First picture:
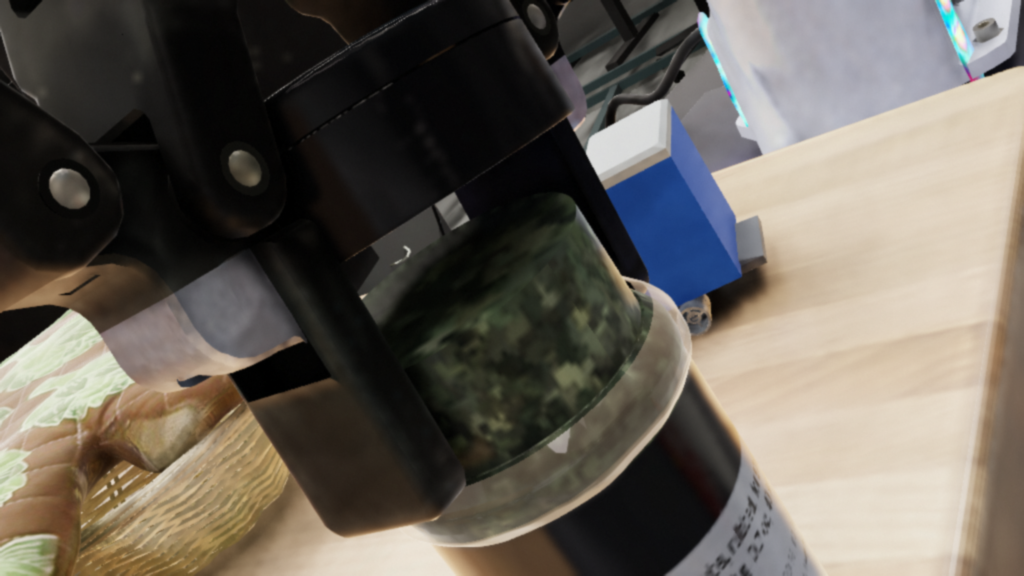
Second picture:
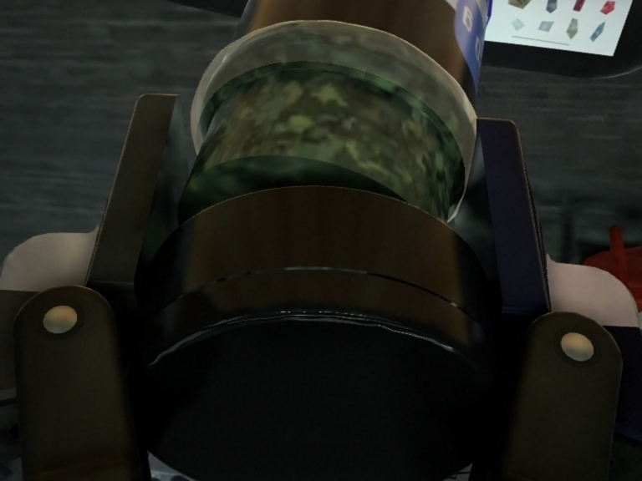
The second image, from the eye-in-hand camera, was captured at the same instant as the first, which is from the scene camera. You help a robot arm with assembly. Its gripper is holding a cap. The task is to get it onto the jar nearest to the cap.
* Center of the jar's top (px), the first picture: (443, 283)
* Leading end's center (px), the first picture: (417, 210)
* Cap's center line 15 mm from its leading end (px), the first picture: (355, 113)
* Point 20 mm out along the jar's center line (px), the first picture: (357, 162)
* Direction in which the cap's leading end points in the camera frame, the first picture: [0.53, 0.84, 0.13]
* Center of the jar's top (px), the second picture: (306, 248)
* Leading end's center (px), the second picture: (316, 307)
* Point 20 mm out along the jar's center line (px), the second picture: (276, 362)
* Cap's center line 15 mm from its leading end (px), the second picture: (314, 396)
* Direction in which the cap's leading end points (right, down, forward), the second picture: [0.02, -0.74, 0.68]
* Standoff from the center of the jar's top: 9.8 mm
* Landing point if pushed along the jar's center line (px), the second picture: (329, 254)
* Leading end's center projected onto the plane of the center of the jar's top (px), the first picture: (457, 267)

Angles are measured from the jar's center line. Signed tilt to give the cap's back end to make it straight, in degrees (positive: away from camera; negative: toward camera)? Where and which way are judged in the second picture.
+8°

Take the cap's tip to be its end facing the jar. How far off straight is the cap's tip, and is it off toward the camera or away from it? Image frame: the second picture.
8°, away from the camera

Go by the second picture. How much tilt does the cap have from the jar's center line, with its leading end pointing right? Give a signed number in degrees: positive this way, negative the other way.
-10

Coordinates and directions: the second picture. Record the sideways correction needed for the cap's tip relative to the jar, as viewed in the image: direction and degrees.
Right, 10°
